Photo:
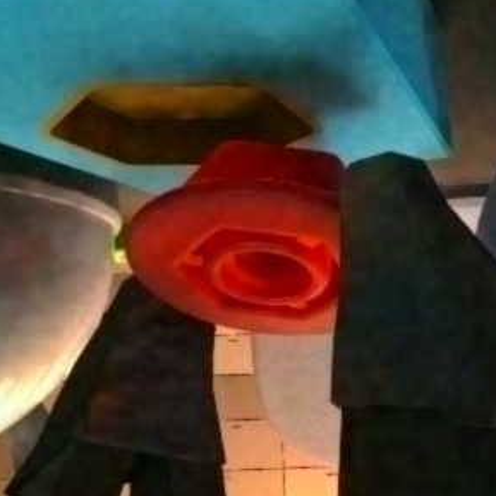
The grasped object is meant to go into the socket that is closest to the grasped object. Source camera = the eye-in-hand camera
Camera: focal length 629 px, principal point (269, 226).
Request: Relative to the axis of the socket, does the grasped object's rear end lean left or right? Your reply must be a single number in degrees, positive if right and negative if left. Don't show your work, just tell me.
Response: -10
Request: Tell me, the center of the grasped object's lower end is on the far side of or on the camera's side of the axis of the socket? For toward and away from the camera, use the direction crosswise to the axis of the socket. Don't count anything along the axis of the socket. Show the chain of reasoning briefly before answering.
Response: Leading end at (275, 201), socket at (184, 132)
Gap along the axis ≈ 7.7 mm
Pushed straight in, it lands at (273, 148)
Its miss has a component of 17.2 px away from the camera
Scale that way ≈ 2.33 px/mm
Offset = 17.2 / 2.33 = 7.4 mm
So: Far side
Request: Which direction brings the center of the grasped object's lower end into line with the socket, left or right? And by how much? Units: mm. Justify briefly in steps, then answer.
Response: Leading end at (275, 201), socket at (184, 132)
Gap along the axis ≈ 7.7 mm
Pushed straight in, it lands at (273, 148)
Its miss has a component of 88.7 px right
Scale that way ≈ 7.4 px/mm
Offset = 88.7 / 7.4 = 12.0 mm
So: Left, 12.0 mm
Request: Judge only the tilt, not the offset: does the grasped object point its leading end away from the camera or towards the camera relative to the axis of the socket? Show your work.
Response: If it were straight, the grasped object would be seen about 77° from end-on
It's seen about 54° from end-on
Its rear end leans 77 - 54 = 23° towards the camera, so its leading end points away from the camera
So: Away
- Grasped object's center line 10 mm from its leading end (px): (267, 262)
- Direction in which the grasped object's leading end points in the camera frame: [0.11, -0.82, 0.56]
